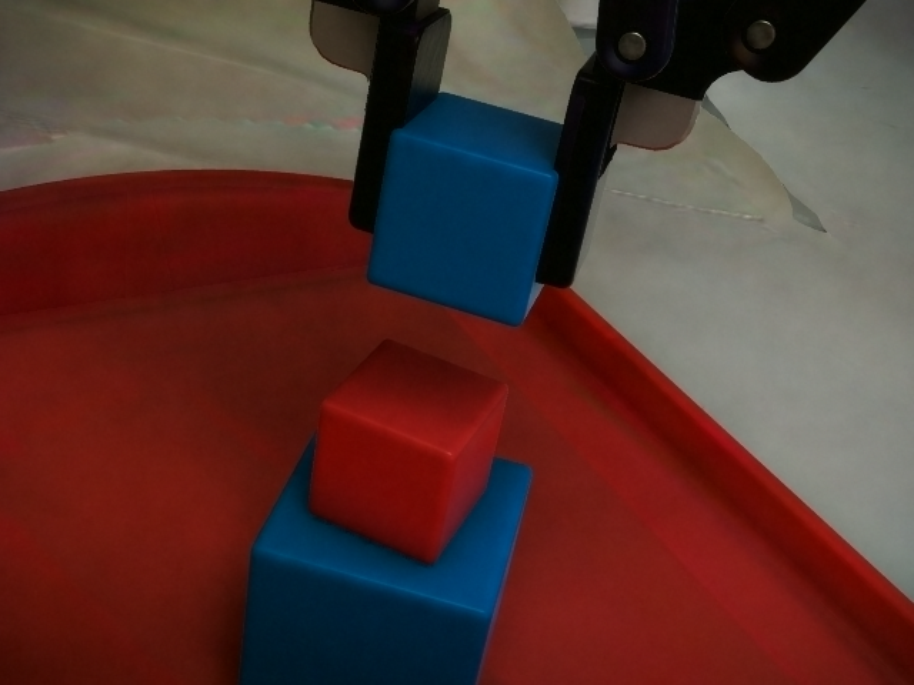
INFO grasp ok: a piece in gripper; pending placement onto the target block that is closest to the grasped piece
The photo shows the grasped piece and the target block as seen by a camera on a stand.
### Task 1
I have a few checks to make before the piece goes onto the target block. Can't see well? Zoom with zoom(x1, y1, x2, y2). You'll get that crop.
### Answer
zoom(90, 70, 650, 630)
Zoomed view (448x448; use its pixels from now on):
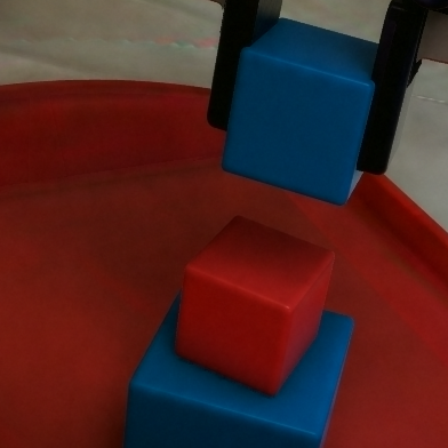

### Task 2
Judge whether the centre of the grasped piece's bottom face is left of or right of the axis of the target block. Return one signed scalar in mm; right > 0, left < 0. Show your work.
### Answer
Leading end at [298, 166], target block at [262, 257]
Gap along the axis ≈ 28.9 mm
Pushed straight on, it lands at [279, 266]
Its miss has a component of 17.9 px right
Scale that way ≈ 4.04 px/mm
Offset = 17.9 / 4.04 = 4.4 mm
Answer: 4.4

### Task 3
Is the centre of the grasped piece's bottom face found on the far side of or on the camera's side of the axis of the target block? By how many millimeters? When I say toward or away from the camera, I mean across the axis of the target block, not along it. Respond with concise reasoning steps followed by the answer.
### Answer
Leading end at [298, 166], target block at [262, 257]
Gap along the axis ≈ 28.9 mm
Pushed straight on, it lands at [279, 266]
Its miss has a component of 5.7 px towards the camera
Scale that way ≈ 2.35 px/mm
Offset = 5.7 / 2.35 = 2.4 mm
Answer: 2.4 mm to the camera's side

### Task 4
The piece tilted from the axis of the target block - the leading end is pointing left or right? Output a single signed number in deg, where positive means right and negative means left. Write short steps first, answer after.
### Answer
Leading end at [298, 166]
20 mm back along its center line: [315, 86]
If it were straight, that would be at [312, 89]
The difference has a component of 2.0 px right
At about 4.52 px/mm, that's 2.0 / 4.52 = 0.4 mm
Its back end leans asin(0.4 / 20) = 1° that way, so its leading end points left
Answer: -1

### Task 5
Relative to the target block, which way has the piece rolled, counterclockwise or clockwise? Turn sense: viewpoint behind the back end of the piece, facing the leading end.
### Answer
Counterclockwise

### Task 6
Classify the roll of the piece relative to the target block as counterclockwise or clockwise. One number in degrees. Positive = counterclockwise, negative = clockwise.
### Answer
7

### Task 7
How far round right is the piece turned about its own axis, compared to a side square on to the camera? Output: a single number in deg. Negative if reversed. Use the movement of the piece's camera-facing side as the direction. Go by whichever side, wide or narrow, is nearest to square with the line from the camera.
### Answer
-11

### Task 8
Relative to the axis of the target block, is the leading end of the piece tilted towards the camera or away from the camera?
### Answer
Towards

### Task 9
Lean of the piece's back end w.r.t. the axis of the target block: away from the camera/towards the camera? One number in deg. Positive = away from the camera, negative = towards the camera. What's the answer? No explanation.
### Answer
5
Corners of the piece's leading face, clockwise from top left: [257, 128], [371, 161], [343, 210], [218, 172]
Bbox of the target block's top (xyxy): [182, 211, 337, 309]
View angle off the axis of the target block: 55 degrees
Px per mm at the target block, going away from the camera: 2.3
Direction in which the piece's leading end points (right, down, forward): [-0.19, 0.87, 0.46]
